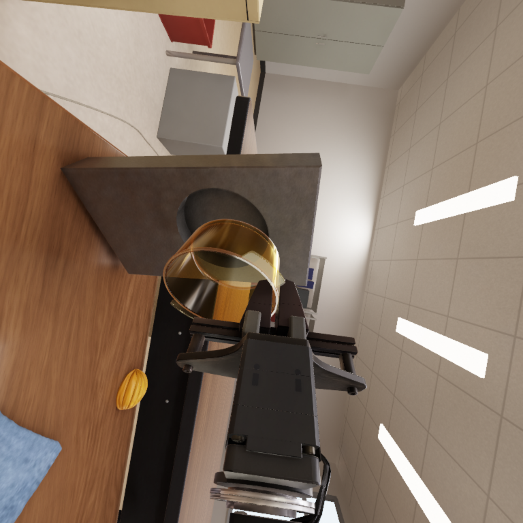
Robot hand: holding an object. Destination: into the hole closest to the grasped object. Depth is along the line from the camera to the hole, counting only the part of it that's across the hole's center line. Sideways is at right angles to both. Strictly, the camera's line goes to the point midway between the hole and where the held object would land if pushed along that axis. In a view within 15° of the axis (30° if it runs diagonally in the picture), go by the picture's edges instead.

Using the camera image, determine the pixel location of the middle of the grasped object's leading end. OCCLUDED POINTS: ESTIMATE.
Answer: (234, 258)
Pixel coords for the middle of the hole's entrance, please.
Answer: (222, 233)
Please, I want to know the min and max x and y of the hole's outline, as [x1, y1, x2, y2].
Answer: [176, 187, 268, 267]
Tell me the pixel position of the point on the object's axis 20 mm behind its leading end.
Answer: (228, 274)
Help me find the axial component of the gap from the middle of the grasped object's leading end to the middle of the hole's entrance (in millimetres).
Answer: 23.6
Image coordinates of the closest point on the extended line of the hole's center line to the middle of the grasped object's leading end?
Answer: (214, 249)
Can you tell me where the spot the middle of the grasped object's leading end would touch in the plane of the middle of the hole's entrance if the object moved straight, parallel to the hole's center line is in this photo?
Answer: (240, 241)
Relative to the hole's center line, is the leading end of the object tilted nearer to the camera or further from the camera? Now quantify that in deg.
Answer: 1 deg nearer
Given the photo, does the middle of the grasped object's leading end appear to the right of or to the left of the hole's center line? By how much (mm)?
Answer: 18.5 mm right
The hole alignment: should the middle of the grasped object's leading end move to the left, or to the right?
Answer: left
